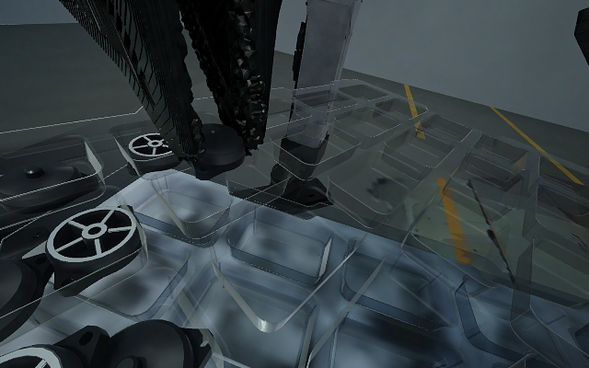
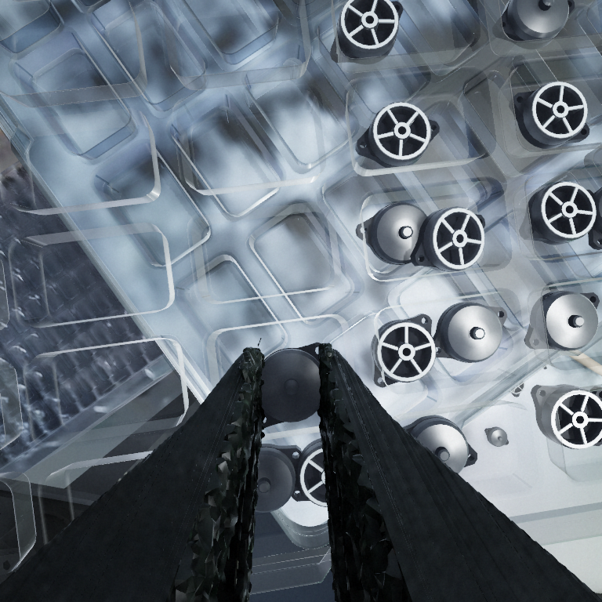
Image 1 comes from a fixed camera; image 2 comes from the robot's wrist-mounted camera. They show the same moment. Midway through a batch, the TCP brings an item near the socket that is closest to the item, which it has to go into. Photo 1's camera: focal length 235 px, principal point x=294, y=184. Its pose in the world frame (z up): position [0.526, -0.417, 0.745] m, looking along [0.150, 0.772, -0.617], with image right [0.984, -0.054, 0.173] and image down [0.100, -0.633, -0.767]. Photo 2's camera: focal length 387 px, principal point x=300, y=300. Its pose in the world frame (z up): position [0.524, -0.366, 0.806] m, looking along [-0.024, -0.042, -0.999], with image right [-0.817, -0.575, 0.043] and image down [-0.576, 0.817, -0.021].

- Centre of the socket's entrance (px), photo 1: x=227, y=173
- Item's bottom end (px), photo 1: x=215, y=153
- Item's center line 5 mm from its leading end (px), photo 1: x=215, y=140
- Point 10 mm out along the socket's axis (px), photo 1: x=227, y=147
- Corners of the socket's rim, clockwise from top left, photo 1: x=143, y=173, x=252, y=140, x=297, y=173, x=185, y=226
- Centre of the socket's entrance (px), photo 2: x=282, y=366
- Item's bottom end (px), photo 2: x=290, y=383
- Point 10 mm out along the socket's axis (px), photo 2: x=281, y=372
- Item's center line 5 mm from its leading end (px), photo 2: x=291, y=385
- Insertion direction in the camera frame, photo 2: [-0.04, 0.02, 1.00]
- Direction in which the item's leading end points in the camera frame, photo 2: [-0.04, 0.10, 0.99]
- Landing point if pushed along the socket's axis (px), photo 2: x=290, y=379
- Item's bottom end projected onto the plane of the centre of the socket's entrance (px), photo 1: x=216, y=169
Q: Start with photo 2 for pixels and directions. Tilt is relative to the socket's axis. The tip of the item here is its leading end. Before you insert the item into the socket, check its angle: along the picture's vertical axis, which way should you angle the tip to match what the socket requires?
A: Up
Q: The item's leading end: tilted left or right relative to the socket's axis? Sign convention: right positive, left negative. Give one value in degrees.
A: 0
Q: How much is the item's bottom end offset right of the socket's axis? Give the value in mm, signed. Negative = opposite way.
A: 2
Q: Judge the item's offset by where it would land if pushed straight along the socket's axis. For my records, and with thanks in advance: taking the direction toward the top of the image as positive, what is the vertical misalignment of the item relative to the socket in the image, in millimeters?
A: -3 mm
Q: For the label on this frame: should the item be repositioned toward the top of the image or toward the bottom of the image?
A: Top
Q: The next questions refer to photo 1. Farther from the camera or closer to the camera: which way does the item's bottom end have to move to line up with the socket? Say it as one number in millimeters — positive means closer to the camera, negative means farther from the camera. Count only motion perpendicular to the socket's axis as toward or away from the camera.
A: 2
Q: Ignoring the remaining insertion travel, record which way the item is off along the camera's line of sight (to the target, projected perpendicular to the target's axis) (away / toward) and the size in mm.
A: Away, 2 mm
